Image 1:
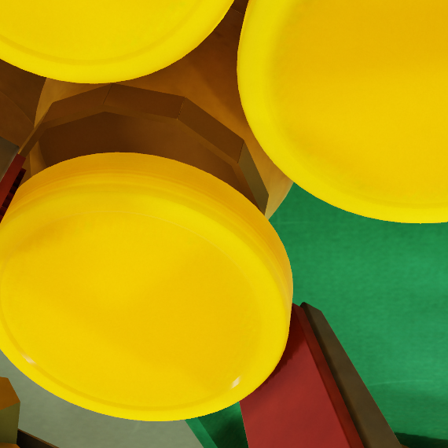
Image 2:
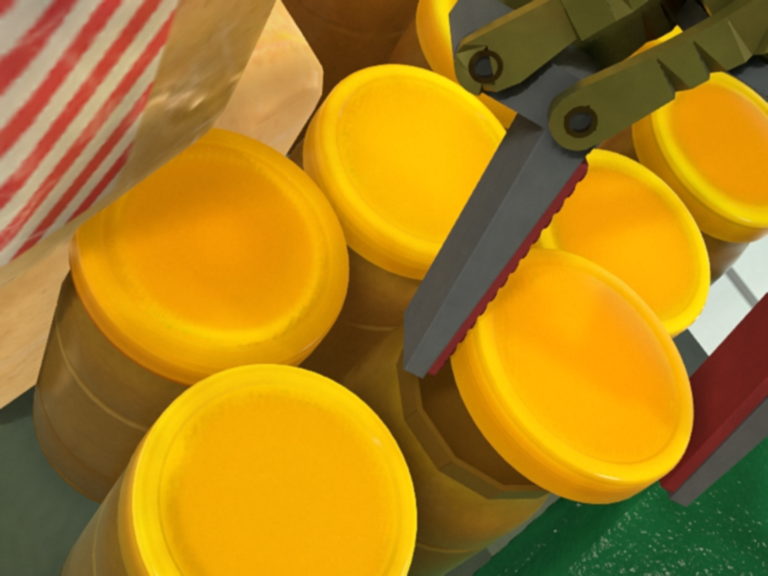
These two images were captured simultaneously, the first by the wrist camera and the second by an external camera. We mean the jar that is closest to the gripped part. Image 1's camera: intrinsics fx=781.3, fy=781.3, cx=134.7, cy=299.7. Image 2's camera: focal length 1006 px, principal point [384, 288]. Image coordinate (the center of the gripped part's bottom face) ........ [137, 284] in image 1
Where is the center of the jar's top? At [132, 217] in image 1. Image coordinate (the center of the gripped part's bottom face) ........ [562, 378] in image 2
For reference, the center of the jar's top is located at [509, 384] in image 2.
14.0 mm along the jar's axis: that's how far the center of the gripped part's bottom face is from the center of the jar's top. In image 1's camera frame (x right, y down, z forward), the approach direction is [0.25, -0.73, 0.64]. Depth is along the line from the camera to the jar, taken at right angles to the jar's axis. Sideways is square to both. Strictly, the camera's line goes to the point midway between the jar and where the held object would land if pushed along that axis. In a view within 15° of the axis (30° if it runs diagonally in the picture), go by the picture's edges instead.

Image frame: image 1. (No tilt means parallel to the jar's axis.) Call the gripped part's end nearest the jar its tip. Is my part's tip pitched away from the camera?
Yes.

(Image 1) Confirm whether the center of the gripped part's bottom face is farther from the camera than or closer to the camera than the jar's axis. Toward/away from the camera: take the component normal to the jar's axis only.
farther
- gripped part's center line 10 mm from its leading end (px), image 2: [589, 358]

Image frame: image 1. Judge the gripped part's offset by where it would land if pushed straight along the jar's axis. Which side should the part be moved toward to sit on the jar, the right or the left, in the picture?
left

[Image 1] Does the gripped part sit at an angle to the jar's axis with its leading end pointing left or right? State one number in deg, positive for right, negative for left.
-3

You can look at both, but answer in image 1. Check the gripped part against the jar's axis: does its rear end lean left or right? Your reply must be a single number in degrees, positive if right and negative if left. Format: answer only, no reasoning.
3
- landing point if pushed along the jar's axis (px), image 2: [529, 400]
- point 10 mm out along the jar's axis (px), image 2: [531, 368]
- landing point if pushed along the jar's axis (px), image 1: [154, 236]
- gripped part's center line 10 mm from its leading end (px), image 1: [128, 320]

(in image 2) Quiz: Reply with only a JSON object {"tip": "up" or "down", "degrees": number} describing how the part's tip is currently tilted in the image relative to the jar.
{"tip": "down", "degrees": 3}

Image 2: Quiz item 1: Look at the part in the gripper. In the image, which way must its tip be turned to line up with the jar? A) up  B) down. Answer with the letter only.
A
